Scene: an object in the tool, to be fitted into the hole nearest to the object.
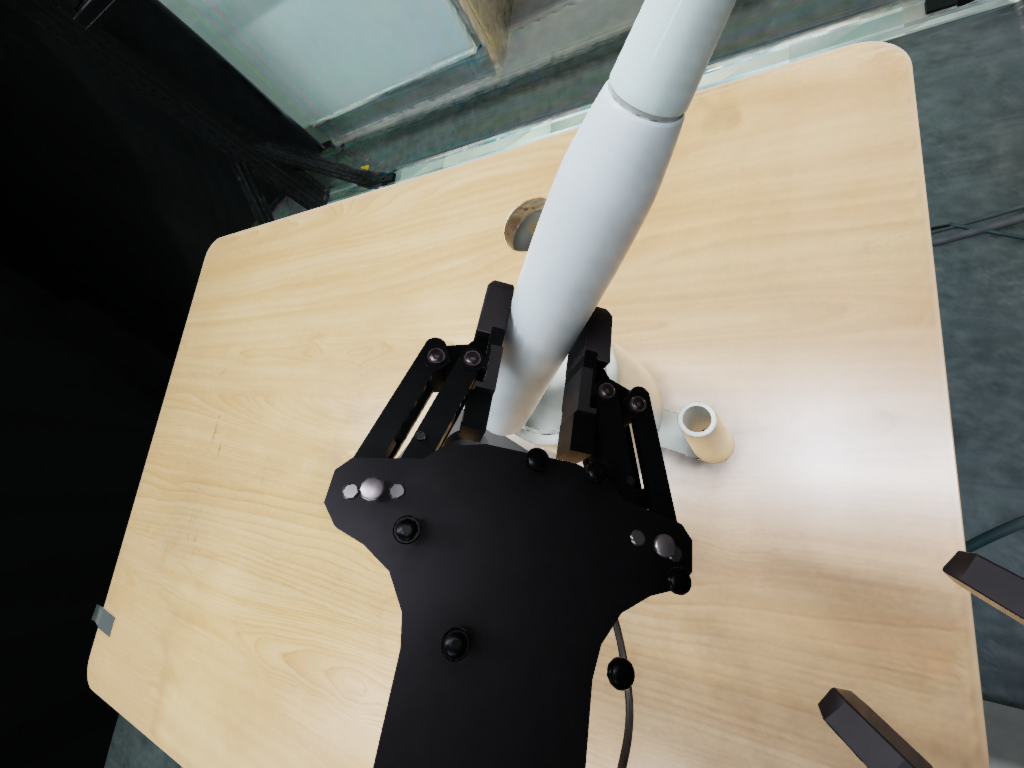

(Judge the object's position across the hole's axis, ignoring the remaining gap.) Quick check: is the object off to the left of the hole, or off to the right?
It's off to the right.
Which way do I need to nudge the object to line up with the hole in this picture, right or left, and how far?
Left, 9.4 mm
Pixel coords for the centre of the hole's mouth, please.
[467, 452]
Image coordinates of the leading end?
[502, 412]
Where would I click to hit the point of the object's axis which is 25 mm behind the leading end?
[512, 389]
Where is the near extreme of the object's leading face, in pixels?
[493, 434]
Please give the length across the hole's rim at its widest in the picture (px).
50
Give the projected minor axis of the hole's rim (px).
47
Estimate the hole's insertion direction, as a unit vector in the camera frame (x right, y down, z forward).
[-0.20, 0.45, 0.87]
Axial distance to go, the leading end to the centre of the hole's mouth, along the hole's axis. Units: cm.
6.56 cm
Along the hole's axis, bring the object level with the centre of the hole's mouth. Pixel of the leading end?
[482, 454]
